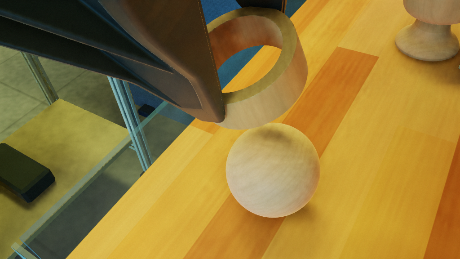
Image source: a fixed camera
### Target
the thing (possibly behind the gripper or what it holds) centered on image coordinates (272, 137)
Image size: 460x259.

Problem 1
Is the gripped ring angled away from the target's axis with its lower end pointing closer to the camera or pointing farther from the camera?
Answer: Farther
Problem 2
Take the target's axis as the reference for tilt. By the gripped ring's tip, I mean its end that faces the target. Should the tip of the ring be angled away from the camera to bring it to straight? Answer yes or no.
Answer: no
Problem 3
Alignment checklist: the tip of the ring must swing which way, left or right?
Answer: left
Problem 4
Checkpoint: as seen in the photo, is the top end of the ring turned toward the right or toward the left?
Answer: left
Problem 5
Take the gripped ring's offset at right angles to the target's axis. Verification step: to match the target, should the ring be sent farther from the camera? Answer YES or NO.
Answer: NO
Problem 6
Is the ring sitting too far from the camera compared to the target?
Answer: Yes
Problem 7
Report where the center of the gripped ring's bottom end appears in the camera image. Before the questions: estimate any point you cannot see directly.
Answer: (250, 80)
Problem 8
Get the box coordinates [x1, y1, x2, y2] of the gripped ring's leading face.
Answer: [199, 36, 308, 129]
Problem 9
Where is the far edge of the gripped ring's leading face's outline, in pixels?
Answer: (247, 39)
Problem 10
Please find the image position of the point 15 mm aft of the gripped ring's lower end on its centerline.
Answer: (235, 52)
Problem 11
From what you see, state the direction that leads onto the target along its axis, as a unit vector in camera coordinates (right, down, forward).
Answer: [0.08, 0.70, 0.71]
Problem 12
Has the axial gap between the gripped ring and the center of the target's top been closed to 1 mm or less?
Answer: No
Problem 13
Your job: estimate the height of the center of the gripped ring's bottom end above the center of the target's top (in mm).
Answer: 26.0 mm
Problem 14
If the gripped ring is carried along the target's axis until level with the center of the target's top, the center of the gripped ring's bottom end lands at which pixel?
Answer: (253, 130)
